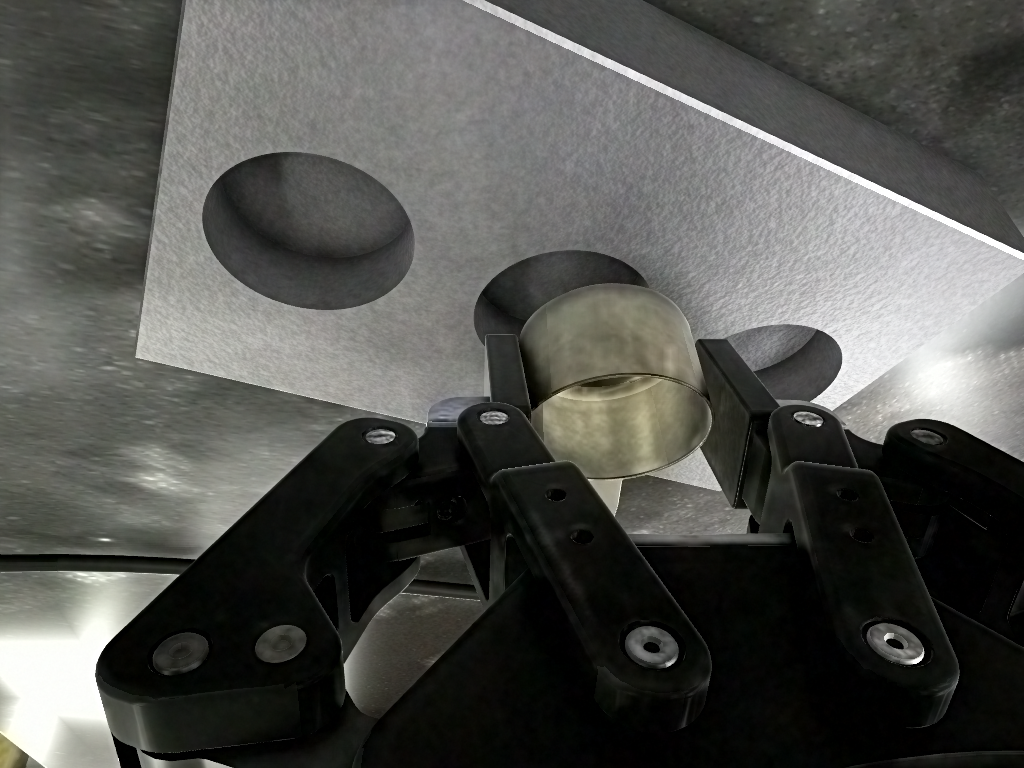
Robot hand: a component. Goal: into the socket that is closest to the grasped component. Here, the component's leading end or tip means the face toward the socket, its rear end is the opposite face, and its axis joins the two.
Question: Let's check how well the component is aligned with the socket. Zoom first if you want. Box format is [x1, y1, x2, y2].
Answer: [380, 100, 780, 500]
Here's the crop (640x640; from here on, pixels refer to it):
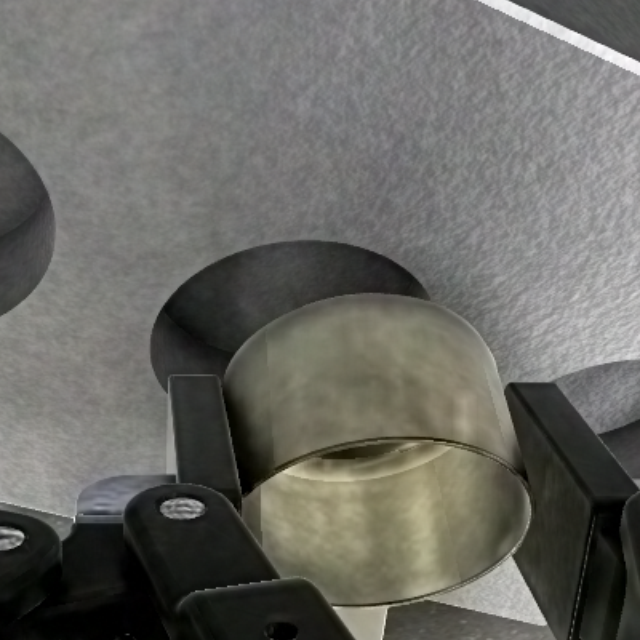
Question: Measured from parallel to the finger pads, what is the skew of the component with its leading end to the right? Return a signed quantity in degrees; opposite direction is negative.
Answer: -1
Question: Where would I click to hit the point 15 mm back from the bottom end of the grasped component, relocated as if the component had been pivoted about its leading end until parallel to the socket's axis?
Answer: (365,455)
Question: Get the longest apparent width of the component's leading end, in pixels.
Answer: 253
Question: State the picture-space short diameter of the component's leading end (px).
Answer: 160
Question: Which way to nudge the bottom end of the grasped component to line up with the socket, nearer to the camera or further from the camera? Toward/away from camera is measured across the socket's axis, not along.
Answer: nearer
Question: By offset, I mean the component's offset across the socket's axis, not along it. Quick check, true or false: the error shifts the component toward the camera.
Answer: False
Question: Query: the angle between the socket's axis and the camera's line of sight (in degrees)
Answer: 48
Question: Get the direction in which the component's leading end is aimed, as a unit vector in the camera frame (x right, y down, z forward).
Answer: [-0.04, -0.80, 0.59]
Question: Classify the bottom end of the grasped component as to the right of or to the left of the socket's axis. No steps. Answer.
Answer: right
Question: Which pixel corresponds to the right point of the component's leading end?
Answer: (479,356)
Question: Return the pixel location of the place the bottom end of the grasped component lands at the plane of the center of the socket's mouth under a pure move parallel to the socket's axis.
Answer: (350,357)
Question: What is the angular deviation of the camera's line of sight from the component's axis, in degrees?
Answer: 50
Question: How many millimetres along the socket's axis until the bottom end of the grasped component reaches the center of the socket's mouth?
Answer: 3.3 mm
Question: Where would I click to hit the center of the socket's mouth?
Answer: (293,347)
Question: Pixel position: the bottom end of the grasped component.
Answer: (353,374)
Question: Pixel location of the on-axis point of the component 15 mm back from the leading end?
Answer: (365,456)
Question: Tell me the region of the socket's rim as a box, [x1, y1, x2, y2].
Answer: [150, 240, 436, 436]
